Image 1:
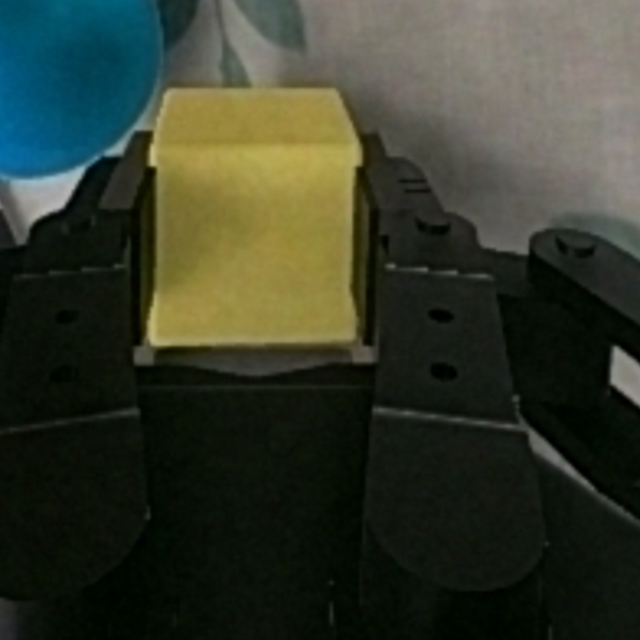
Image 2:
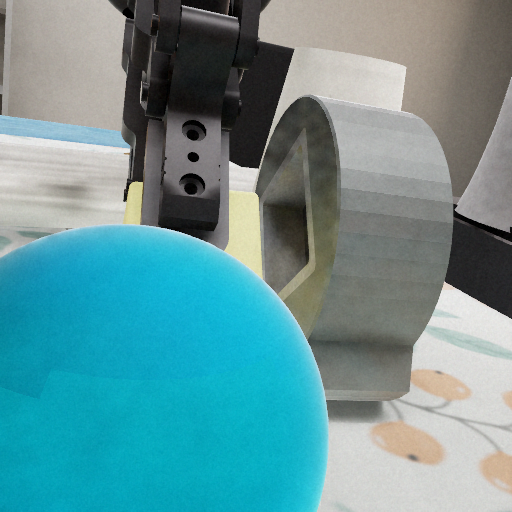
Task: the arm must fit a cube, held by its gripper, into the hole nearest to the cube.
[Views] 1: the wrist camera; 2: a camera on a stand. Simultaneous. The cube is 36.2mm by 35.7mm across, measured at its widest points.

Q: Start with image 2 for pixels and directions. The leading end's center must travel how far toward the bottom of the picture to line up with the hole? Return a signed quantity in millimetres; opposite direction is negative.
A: -15
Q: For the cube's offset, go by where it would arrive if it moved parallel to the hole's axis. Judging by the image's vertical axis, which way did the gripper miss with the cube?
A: Down
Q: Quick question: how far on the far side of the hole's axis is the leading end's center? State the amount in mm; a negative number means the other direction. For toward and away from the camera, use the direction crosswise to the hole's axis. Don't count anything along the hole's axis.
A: -8
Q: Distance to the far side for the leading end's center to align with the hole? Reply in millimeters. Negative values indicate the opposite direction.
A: 8
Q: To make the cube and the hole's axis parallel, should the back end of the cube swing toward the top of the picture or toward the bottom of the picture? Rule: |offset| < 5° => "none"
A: none
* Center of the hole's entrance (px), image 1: (252, 413)
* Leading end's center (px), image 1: (251, 292)
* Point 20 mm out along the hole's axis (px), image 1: (254, 307)
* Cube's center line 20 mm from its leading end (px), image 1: (253, 194)
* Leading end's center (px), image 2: (244, 274)
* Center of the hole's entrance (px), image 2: (282, 228)
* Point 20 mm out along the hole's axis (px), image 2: (220, 221)
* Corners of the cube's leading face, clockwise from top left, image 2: (259, 191), (265, 311), (230, 351), (227, 247)
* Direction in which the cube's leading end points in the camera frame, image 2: [0.96, 0.09, 0.28]
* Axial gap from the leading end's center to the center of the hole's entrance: 13 mm
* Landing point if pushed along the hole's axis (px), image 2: (286, 278)
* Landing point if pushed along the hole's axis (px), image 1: (250, 354)
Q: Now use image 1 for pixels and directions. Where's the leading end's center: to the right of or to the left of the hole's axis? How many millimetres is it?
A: Left, 1 mm
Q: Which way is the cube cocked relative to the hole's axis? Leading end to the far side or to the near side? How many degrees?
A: 0°
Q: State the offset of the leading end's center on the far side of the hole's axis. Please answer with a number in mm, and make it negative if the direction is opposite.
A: 17
